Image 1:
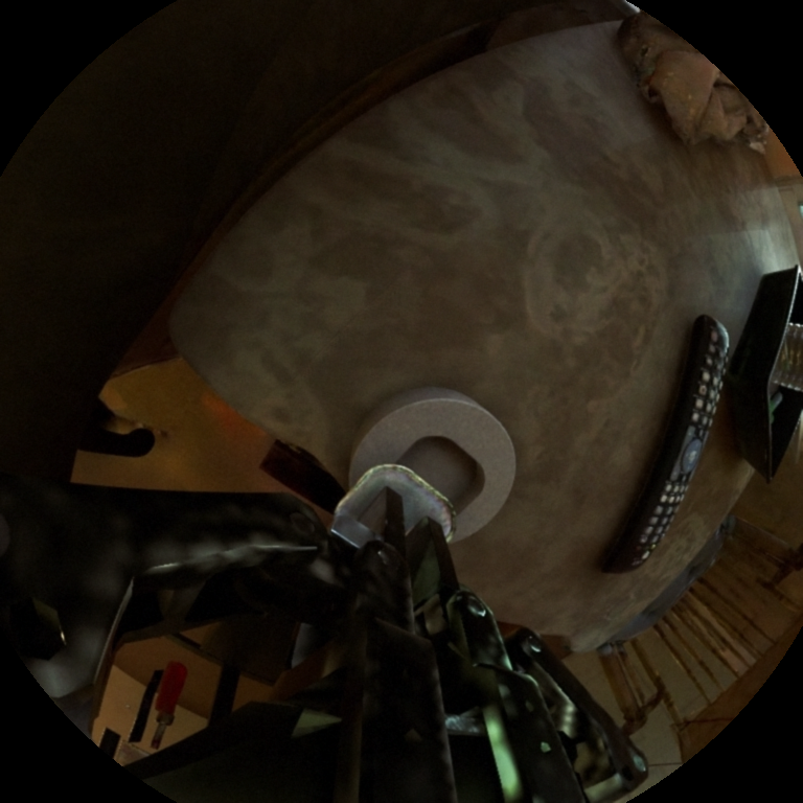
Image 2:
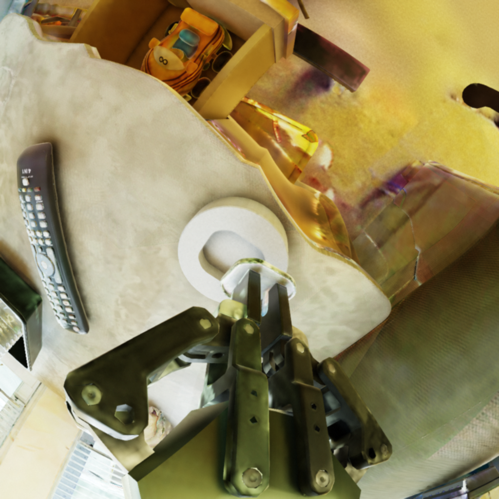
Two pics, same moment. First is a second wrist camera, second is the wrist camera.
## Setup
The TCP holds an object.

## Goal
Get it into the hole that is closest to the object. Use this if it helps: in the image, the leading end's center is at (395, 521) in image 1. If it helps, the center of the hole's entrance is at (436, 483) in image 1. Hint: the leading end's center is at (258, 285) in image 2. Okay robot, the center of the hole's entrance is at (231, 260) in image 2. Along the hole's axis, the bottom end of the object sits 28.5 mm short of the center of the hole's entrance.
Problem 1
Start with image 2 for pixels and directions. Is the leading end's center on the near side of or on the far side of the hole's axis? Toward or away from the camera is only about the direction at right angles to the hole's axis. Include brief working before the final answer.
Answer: Image 2: leading end at (258, 285), hole at (231, 260)
Image 1: leading end at (395, 521), hole at (436, 483)
Let g be the gap along the axis, d the offset away from image 2's camera, and s the offset to the right in image 2
s ≈ 20.1 mm
In image 2 it looks 8.0 mm out along the axis: 0.51 g + 0.85 d - 0.1 s = 8.0
In image 1 it looks 7.3 mm out along the axis: 0.53 g - 0.63 d - 0.56 s = 7.3
Solving: g = 28.6 mm, d = -5.4 mm
So: near side
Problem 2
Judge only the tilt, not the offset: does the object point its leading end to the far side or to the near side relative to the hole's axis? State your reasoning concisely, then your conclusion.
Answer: If it were straight, the object would be seen about 34° from end-on
It's seen about 47° from end-on
Its back end leans 47 - 34 = 13° to the far side, so its leading end points to the near side
So: near side
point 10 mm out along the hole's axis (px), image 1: (441, 494)
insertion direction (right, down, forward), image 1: [-0.10, -0.26, 0.96]
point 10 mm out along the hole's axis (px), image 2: (228, 268)
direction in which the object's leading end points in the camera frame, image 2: [0.10, -0.63, 0.77]
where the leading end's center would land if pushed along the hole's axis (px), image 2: (261, 261)
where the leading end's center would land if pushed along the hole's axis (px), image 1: (389, 482)
